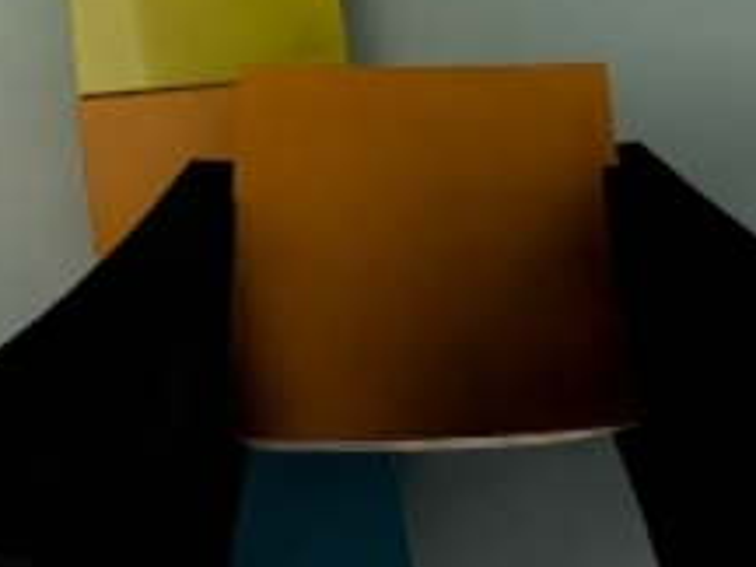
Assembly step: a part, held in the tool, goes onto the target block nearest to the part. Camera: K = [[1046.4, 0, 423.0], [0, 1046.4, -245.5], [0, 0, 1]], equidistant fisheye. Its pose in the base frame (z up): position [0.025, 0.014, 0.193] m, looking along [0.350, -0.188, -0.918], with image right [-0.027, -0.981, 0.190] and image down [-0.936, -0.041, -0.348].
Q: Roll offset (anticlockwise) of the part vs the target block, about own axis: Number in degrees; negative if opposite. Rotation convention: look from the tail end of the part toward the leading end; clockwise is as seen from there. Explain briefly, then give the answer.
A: Across its leading end, its midline runs from (260, 306) to (556, 301)
Matched to the target block, that would run from (261, 329) to (552, 279)
So it's rolled about 9° clockwise
Answer: -9
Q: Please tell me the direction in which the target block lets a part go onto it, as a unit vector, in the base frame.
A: [0.00, 0.00, -1.00]
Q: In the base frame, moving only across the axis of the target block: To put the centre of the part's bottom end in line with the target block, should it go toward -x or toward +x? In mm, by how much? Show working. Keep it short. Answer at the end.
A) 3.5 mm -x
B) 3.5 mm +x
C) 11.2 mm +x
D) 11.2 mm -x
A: Move to the right ≈ -23.5 mm, along [-0.03, -1.00, 0.00]
Move toward the bottom of the picture ≈ -10.5 mm, along [-1.00, 0.03, 0.00]
x: -23.5 × -0.03 + -10.5 × -1.0 = 11.2 mm
Answer: C
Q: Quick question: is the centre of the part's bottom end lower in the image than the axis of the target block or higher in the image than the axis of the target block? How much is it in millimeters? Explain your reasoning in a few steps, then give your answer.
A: Leading end at (409, 307), target block at (232, 224)
Gap along the axis ≈ 10.1 mm
Pushed straight on, it lands at (396, 296)
Its miss has a component of 71.0 px toward the bottom of the picture
Scale that way ≈ 6.74 px/mm
Offset = 71.0 / 6.74 = 10.5 mm
Answer: 10.5 mm lower
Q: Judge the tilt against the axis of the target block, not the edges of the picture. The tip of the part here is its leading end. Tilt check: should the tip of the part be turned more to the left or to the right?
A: left
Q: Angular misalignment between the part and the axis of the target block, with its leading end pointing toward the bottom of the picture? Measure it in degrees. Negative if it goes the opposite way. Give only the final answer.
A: 19
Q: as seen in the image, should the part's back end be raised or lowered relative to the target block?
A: it should be lowered.
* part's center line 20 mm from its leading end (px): (418, 281)
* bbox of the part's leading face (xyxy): [258, 167, 566, 449]
